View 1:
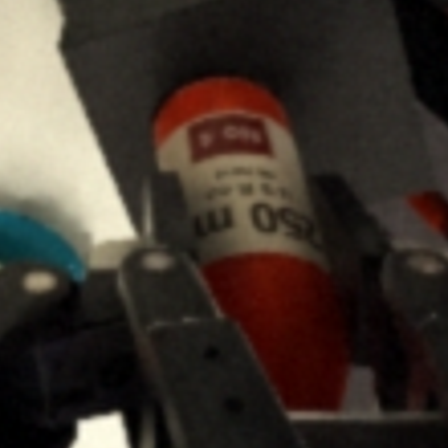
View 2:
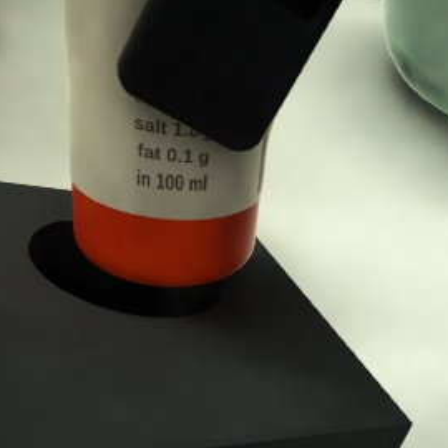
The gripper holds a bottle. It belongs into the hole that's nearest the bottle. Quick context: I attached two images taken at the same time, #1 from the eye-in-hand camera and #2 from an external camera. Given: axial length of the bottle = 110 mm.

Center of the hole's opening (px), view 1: (218, 133)
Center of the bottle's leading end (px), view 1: (217, 122)
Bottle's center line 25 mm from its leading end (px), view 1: (232, 198)
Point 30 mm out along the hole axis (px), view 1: (232, 204)
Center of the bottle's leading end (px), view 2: (166, 249)
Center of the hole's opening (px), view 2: (131, 263)
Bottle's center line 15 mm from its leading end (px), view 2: (169, 176)
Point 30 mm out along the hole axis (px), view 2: (170, 114)
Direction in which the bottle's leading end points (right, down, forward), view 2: [-0.19, 0.82, 0.54]
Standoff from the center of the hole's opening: 4 mm
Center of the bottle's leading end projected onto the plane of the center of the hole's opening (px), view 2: (161, 268)
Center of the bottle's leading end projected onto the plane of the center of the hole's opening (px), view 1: (215, 114)
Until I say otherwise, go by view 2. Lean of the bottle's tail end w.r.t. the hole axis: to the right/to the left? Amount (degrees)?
11° left
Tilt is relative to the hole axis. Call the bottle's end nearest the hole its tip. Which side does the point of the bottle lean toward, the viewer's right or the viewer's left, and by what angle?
The viewer's right, 11°
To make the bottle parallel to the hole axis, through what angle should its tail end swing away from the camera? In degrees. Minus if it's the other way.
4
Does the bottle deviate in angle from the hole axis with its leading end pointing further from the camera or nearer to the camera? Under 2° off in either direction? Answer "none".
Further
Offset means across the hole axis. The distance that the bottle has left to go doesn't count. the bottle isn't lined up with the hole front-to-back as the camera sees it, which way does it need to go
forward, toward the camera
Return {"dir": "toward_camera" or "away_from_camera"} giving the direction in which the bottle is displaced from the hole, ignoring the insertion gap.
{"dir": "away_from_camera"}
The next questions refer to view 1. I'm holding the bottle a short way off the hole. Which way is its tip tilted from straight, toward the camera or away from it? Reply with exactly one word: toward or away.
toward
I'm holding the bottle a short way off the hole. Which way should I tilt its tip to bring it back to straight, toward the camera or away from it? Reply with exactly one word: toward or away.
away
